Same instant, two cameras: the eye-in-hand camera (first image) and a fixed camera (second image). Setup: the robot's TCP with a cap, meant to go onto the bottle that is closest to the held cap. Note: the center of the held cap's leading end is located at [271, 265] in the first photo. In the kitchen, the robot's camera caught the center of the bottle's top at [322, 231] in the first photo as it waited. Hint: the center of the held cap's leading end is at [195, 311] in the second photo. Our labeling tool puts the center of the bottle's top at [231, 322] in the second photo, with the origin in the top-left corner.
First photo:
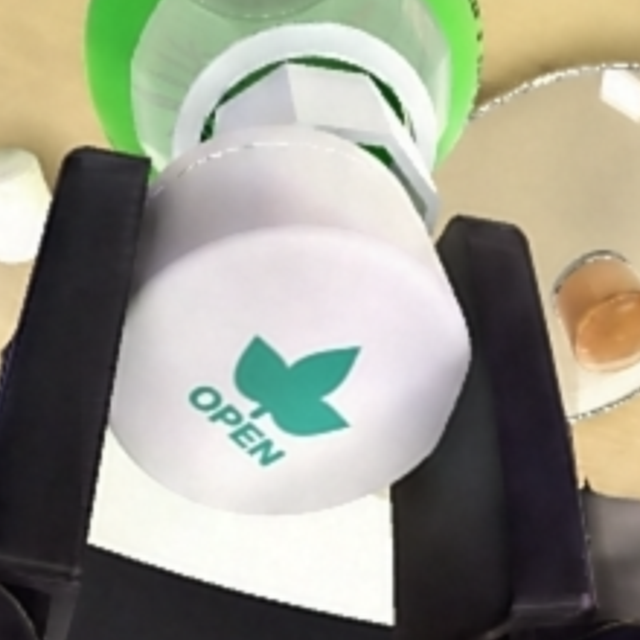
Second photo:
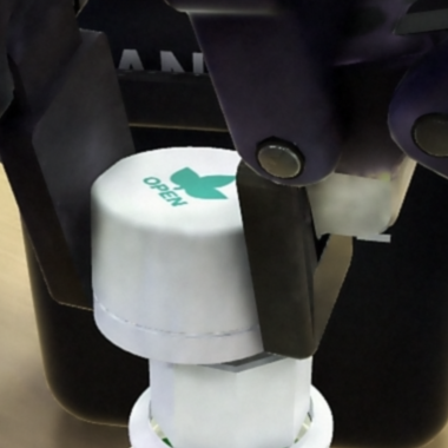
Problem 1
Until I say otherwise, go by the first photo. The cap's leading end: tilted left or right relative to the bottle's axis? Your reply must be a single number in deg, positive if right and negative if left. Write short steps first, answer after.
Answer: Leading end at [271, 265]
20 mm back along its center line: [287, 387]
If it were straight, that would be at [282, 398]
The difference has a component of 6.5 px right
At about 12.83 px/mm, that's 6.5 / 12.83 = 0.5 mm
Its back end leans asin(0.5 / 20) = 1° that way, so its leading end points left
=> -1
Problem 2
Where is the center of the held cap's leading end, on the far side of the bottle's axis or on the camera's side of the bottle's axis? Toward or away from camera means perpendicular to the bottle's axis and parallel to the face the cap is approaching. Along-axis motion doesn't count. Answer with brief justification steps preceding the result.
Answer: The first photo: leading end at [271, 265], bottle at [322, 231]
The second photo: leading end at [195, 311], bottle at [231, 322]
Let g be the gap along the axis, d the offset away from the first photo's camera, and s the offset to the right in the first photo
s ≈ -5.4 mm
In the first photo it looks 2.4 mm out along the axis: 0.52 g + 0.85 d + 0.05 s = 2.4
In the second photo it looks 1.7 mm out along the axis: 0.83 g - 0.56 d - 0.01 s = 1.7
Solving: g = 2.9 mm, d = 1.4 mm
=> Far side
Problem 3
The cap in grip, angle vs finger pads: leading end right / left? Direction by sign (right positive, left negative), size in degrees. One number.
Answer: 0
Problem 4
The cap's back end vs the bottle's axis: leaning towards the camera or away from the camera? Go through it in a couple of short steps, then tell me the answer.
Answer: If it were straight, the cap would be seen about 33° from end-on
It's seen about 30° from end-on
Its back end leans 33 - 30 = 3° towards the camera, so its leading end points away from the camera
=> Towards
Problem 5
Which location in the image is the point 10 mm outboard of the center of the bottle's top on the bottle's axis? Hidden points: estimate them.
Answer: [332, 286]
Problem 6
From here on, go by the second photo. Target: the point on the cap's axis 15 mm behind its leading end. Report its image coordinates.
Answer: [196, 220]
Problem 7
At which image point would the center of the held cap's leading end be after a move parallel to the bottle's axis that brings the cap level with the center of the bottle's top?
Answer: [195, 327]
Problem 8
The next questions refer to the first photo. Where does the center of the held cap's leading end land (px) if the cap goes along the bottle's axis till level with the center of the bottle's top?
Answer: [270, 249]
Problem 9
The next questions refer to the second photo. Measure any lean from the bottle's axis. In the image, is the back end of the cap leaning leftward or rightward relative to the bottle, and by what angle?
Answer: Rightward, 2°
